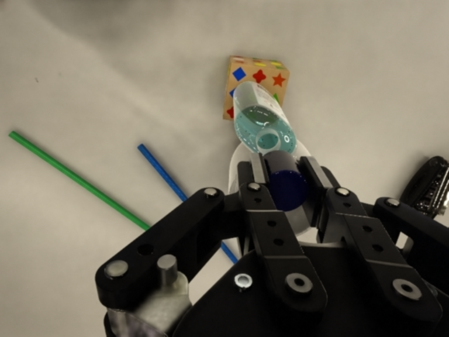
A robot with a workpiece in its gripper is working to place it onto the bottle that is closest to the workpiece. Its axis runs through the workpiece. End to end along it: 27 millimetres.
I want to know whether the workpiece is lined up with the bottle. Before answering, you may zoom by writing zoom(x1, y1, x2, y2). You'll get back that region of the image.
zoom(200, 80, 320, 200)
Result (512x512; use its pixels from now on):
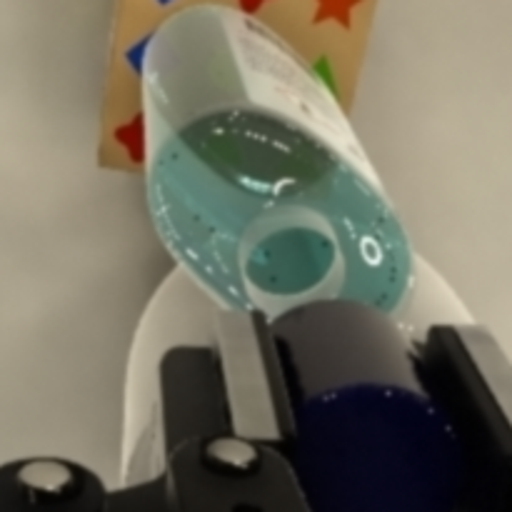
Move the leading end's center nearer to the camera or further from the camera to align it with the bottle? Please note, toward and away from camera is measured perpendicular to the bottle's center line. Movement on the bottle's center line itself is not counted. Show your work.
Leading end at (327, 378), bottle at (288, 251)
Gap along the axis ≈ 32.3 mm
Pushed straight on, it lands at (298, 285)
Its miss has a component of 35.4 px further from the camera
Scale that way ≈ 5.84 px/mm
Offset = 35.4 / 5.84 = 6.1 mm
Answer: Nearer
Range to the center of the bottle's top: 20.2 cm
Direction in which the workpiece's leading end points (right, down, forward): [0.00, -0.45, 0.89]
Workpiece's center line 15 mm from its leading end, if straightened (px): (345, 432)
